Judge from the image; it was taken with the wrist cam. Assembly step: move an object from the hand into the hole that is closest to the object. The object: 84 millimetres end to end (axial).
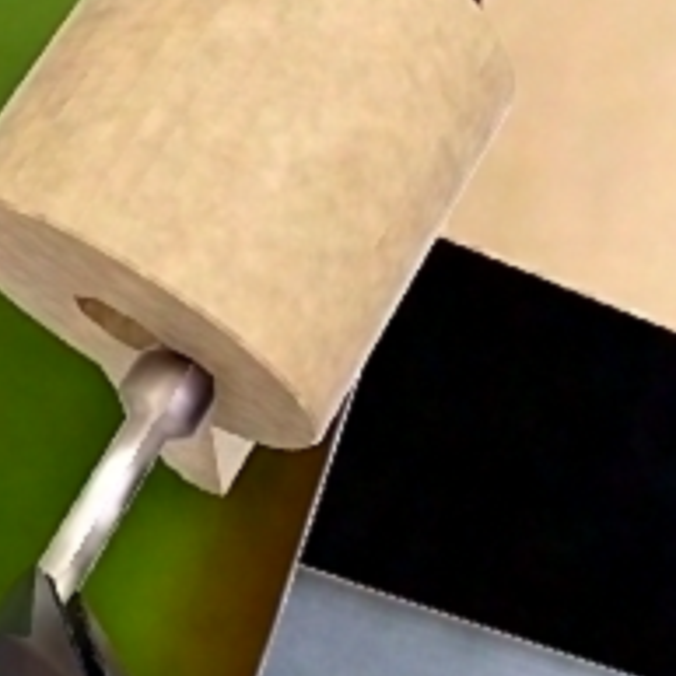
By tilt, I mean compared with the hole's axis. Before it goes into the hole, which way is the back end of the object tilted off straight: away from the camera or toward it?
The back end is tilted 4° toward the camera.
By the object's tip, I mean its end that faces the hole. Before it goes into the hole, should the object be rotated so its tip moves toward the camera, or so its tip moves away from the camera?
It should be rotated so its tip moves toward the camera.
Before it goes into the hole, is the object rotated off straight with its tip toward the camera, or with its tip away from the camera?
It's rotated with its tip away from the camera.
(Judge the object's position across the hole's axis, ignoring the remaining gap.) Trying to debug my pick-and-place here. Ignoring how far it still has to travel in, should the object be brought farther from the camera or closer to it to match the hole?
Farther
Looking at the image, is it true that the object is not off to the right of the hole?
No
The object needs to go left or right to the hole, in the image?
Left
